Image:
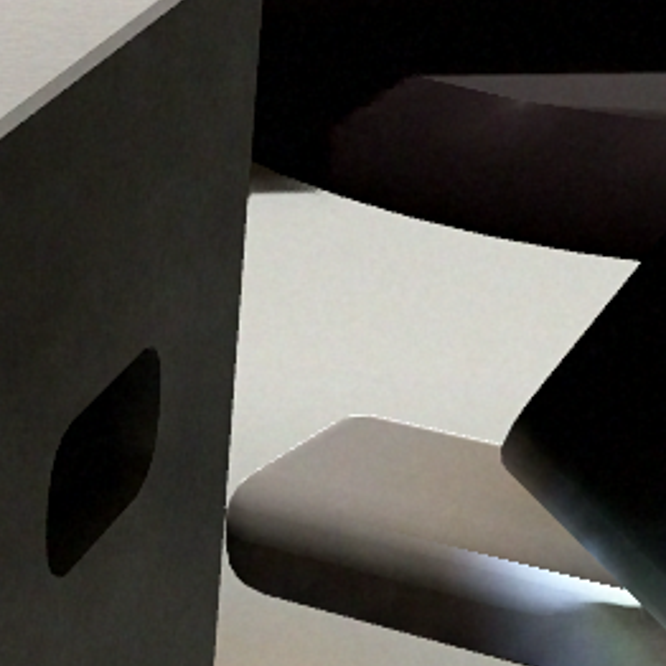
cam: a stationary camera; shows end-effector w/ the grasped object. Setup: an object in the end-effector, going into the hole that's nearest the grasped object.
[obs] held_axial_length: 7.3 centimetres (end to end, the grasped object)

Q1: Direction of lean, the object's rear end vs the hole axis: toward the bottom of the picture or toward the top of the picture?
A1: Down
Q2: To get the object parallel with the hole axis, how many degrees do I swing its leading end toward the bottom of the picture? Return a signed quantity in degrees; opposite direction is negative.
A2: 1.5
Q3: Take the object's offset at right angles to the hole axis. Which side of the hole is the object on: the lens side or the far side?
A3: the far side
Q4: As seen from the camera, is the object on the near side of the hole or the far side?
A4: far
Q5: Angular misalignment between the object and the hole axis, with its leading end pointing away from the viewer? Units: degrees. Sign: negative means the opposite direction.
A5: 13.8
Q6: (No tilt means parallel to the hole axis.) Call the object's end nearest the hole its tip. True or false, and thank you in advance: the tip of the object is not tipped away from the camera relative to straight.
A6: False
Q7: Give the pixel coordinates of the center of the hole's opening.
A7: (105, 460)
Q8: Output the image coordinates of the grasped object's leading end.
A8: (276, 492)
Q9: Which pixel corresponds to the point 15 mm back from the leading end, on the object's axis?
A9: (503, 548)
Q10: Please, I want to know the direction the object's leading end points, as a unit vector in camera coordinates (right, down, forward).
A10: [-0.75, -0.21, 0.63]
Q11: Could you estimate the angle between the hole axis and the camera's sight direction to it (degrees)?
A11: 71.7 deg
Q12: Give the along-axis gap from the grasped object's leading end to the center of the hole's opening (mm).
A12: 7.1 mm
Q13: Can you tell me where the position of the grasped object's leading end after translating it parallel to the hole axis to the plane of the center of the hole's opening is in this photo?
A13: (164, 468)
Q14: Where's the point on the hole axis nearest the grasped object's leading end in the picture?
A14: (222, 485)
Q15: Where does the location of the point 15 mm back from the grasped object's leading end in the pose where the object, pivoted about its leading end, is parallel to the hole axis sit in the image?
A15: (523, 545)
